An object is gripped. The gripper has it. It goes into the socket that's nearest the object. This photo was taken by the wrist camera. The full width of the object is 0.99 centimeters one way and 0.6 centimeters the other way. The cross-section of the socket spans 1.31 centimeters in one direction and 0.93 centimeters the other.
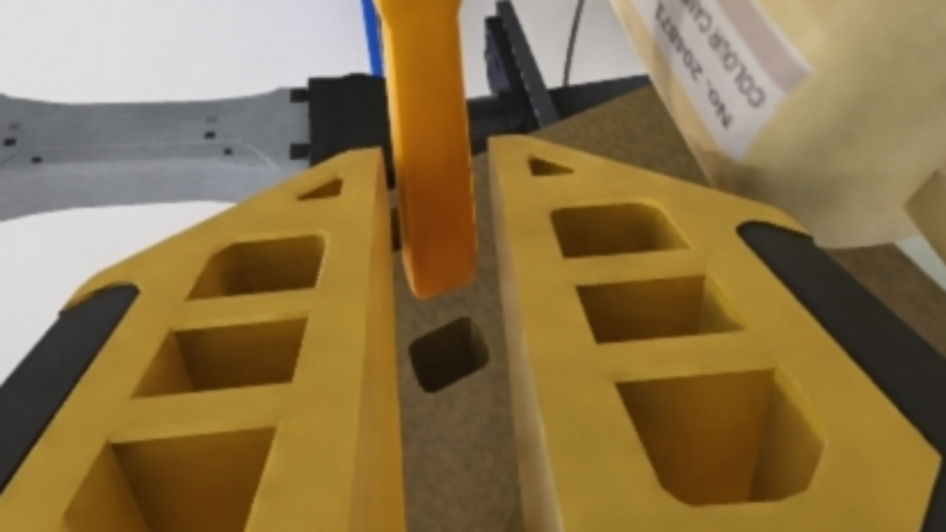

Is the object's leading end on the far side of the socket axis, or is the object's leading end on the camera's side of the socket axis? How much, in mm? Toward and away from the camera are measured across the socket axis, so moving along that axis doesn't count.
Camera's side, 6.4 mm
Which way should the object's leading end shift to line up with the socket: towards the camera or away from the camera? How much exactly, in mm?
Away, 6.4 mm
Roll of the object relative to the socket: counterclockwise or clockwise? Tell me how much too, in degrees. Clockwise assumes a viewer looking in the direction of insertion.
Clockwise, 7°
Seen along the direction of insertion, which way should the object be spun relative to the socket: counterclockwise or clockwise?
It should be spun counterclockwise.
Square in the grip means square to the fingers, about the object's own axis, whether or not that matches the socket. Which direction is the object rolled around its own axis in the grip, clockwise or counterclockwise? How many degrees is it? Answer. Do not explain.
Counterclockwise, 14°
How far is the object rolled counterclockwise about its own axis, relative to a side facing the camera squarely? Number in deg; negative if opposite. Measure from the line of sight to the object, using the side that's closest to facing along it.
13
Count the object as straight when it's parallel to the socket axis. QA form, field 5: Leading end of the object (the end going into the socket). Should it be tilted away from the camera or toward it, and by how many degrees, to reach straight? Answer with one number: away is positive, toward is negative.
3°
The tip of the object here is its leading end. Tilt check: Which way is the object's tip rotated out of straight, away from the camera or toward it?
The tip is rotated 3° toward the camera.
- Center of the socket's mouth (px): (448, 353)
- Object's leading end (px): (442, 275)
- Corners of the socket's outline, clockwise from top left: (403, 345), (471, 312), (495, 361), (424, 398)
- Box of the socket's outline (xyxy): [403, 312, 495, 398]
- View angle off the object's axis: 34°
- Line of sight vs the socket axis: 26°
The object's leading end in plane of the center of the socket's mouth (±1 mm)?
No
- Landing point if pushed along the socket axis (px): (452, 394)
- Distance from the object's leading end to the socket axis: 6.4 mm
